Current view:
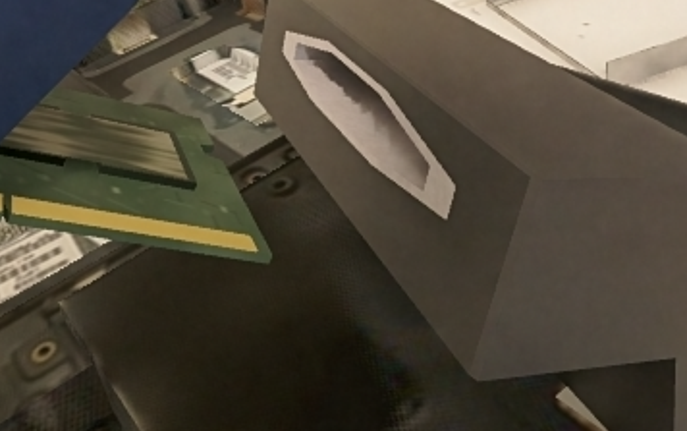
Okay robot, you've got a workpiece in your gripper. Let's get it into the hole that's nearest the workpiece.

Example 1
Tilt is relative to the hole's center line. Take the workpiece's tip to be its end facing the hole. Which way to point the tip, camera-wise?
Toward the camera.
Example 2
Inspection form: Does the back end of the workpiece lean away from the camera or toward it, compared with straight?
The back end leans 5° toward the camera.
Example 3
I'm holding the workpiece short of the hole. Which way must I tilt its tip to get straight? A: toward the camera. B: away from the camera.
A
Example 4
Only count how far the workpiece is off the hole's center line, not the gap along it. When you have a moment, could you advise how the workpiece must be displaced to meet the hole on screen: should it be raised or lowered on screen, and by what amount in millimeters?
Raised, 8.6 mm
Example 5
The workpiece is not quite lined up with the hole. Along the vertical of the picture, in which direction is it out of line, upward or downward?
Downward
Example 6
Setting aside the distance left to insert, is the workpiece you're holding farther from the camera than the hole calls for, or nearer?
Farther
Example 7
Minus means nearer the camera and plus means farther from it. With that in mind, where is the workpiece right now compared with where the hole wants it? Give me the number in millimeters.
+4.3 mm
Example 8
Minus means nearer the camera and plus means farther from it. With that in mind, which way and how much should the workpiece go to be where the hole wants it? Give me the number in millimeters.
-4.3 mm
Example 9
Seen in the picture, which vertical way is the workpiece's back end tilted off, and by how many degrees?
Up, 11°
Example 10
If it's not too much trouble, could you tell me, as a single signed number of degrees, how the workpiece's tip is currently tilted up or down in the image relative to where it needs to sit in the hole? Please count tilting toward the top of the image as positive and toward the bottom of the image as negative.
-11°
